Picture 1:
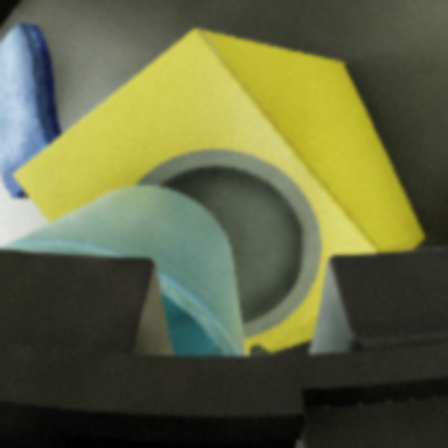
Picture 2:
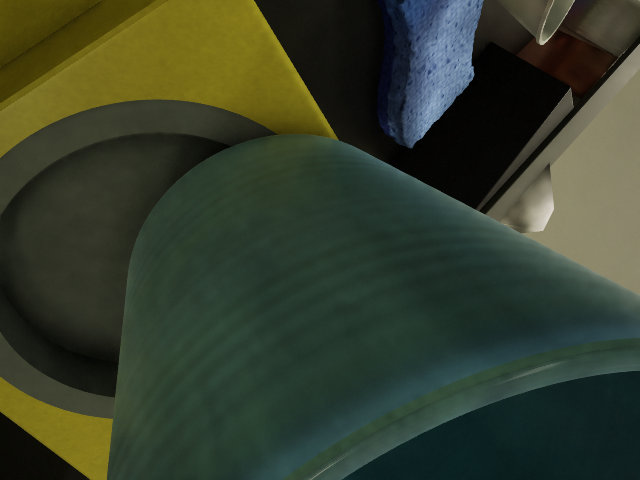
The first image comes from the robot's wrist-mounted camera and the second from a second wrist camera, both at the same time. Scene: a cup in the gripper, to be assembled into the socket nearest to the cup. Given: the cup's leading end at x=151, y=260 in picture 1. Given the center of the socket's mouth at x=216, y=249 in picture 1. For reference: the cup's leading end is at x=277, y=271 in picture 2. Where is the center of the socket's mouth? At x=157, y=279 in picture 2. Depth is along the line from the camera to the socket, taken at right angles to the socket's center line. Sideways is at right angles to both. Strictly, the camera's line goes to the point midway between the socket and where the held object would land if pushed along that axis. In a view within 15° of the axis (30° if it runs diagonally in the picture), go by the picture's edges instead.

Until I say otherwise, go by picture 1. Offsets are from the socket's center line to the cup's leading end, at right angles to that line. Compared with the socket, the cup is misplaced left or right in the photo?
Left

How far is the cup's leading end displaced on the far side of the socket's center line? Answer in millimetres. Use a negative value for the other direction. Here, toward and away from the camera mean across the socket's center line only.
11.0

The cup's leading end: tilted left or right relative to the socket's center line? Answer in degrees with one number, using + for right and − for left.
0

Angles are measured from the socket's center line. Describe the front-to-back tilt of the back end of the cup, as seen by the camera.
Leaning away from the camera
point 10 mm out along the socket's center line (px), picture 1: x=214, y=259
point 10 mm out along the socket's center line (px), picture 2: x=162, y=312
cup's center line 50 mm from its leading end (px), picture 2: x=379, y=453
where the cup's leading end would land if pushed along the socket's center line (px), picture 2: x=274, y=262
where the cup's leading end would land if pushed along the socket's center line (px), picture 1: x=153, y=257

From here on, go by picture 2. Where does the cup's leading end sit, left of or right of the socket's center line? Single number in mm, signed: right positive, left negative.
21.6

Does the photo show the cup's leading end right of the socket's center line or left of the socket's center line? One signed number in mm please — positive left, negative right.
-21.6
